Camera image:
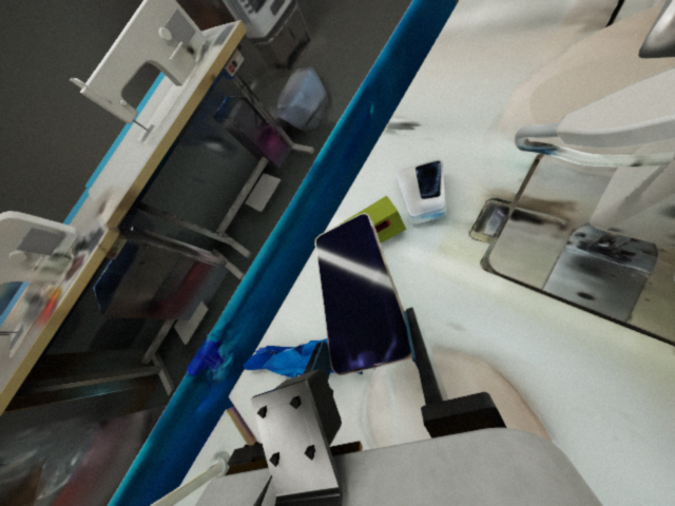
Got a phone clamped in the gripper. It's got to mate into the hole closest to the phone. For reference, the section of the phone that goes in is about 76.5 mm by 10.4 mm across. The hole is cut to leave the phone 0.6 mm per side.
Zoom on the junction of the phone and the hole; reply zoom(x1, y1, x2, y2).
zoom(180, 110, 500, 430)
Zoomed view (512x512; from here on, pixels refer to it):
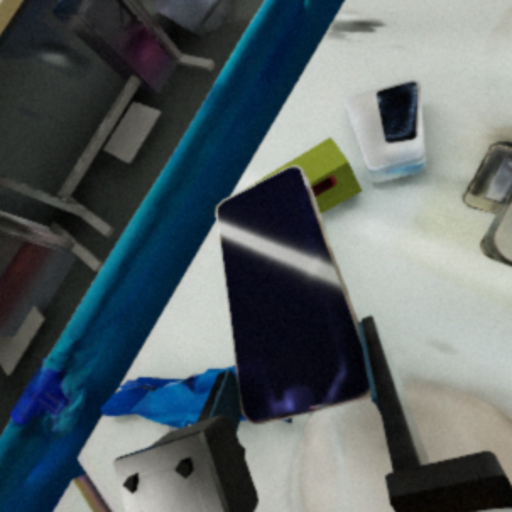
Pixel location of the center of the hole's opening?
[292, 203]
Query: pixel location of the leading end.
[257, 186]
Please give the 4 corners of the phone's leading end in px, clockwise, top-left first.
[218, 201], [293, 163], [298, 170], [225, 207]
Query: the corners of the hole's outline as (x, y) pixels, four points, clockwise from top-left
[252, 221], [329, 176], [334, 185], [259, 228]
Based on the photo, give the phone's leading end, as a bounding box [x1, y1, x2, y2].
[218, 163, 298, 207]
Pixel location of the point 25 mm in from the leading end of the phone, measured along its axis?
[263, 211]
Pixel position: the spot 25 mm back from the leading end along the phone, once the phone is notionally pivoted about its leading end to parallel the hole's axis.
[264, 206]
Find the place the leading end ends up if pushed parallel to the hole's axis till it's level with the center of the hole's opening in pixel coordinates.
[254, 175]
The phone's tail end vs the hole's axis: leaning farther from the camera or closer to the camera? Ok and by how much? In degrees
10.2° farther
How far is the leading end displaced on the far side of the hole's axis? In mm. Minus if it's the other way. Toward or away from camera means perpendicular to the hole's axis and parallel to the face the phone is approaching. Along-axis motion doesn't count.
-43.9
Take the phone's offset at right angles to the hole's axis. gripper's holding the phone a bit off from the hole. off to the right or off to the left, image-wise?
to the left
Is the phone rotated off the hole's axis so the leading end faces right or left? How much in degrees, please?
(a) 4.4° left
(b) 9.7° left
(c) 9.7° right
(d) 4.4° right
d
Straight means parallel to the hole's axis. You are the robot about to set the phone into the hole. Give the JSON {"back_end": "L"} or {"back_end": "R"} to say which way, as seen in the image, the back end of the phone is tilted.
{"back_end": "L"}
